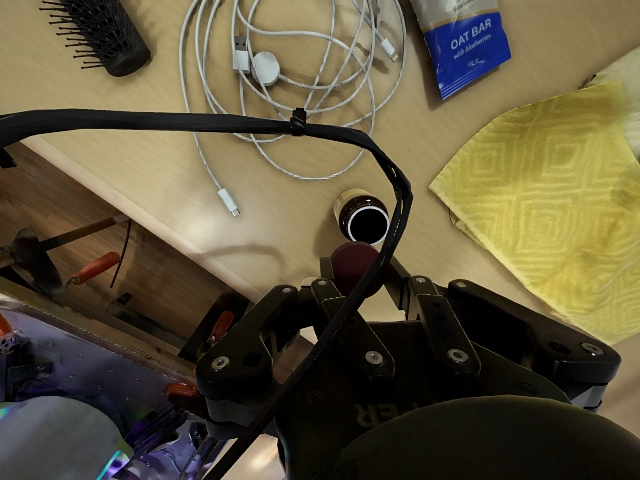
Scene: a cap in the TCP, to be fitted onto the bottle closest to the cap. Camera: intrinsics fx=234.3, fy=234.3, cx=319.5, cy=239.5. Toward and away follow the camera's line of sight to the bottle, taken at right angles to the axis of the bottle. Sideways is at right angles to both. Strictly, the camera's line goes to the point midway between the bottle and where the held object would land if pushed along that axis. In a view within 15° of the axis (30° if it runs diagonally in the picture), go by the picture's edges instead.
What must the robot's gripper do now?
Tilt the cap's rear end 4° to the left and 6° away from the viewer, pivoting on its leading end. Move the cap 24.3 mm to the right and 11.2 mm toward the viewer. Then guide it straight on.
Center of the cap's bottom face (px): (355, 268)
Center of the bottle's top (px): (368, 227)
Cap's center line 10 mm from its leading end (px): (357, 273)
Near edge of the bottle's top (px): (359, 208)
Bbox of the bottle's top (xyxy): [347, 206, 389, 246]
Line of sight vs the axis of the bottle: 20°
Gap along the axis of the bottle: 34.4 mm
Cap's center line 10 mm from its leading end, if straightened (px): (357, 274)
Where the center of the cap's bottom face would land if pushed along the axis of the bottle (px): (349, 251)
